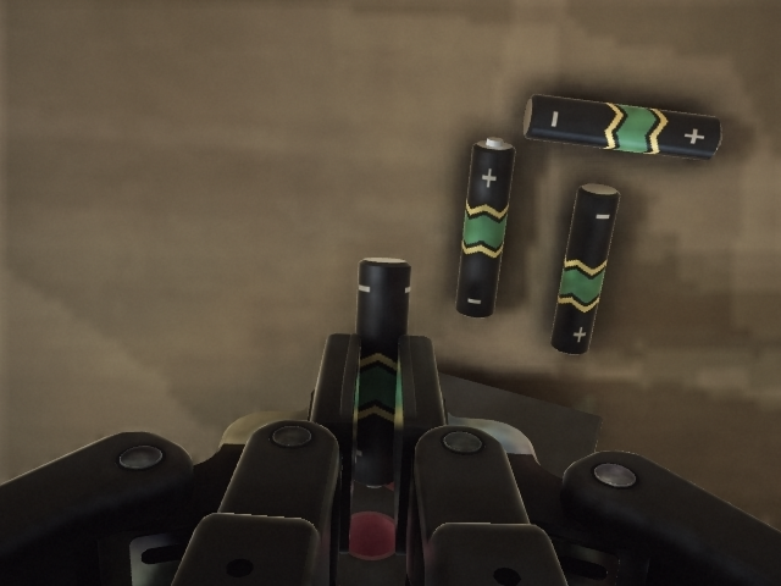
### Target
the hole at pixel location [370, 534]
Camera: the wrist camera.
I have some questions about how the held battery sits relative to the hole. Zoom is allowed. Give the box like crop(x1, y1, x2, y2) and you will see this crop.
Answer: crop(170, 196, 560, 586)
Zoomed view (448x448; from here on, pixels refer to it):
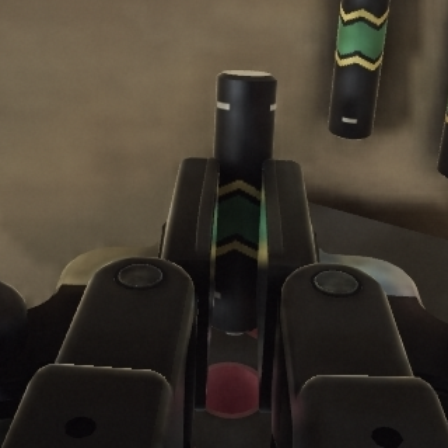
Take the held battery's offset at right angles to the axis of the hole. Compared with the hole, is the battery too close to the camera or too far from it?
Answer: Too far
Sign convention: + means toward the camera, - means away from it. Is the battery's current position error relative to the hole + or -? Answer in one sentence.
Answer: The error is -.
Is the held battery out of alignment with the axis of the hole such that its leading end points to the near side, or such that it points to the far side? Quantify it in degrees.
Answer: 17° to the near side
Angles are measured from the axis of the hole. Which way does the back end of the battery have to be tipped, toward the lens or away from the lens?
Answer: Toward the lens
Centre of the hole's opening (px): [230, 389]
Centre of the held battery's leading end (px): [234, 330]
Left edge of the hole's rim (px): [197, 386]
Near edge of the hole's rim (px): [228, 413]
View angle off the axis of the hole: 46°
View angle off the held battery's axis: 67°
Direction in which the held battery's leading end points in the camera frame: [-0.05, 0.99, 0.15]
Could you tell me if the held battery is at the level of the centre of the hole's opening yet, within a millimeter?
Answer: No
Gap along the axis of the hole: 5.9 mm
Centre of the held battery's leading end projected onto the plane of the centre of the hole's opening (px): [232, 358]
